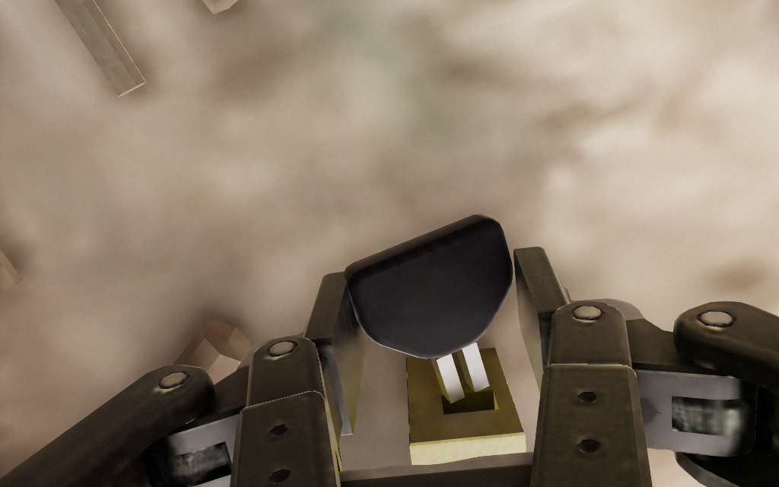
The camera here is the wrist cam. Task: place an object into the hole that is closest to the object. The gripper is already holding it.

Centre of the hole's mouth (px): (469, 402)
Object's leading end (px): (465, 389)
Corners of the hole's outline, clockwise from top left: (441, 395), (493, 390), (498, 409), (443, 414)
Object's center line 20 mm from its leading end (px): (444, 321)
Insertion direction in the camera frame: [0.12, 0.95, 0.30]
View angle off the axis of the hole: 57 degrees
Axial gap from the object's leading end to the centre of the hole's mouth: 2.6 mm
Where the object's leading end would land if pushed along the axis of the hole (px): (466, 398)
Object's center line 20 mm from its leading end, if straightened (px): (459, 318)
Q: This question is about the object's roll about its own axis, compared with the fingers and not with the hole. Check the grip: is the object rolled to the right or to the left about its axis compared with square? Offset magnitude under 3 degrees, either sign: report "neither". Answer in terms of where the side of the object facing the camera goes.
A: Right
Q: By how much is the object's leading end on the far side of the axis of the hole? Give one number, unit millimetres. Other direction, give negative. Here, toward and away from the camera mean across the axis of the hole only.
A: 1.8
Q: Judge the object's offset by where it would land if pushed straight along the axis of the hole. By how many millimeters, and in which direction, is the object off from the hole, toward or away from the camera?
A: 1.8 mm away from the camera
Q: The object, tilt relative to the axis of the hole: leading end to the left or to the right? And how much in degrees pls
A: 11 degrees right
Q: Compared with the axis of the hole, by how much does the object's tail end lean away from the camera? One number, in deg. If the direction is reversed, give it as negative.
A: -1
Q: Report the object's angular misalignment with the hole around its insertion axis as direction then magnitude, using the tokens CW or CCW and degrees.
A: CCW 17
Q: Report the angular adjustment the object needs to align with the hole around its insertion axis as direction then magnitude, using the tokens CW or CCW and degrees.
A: CW 17
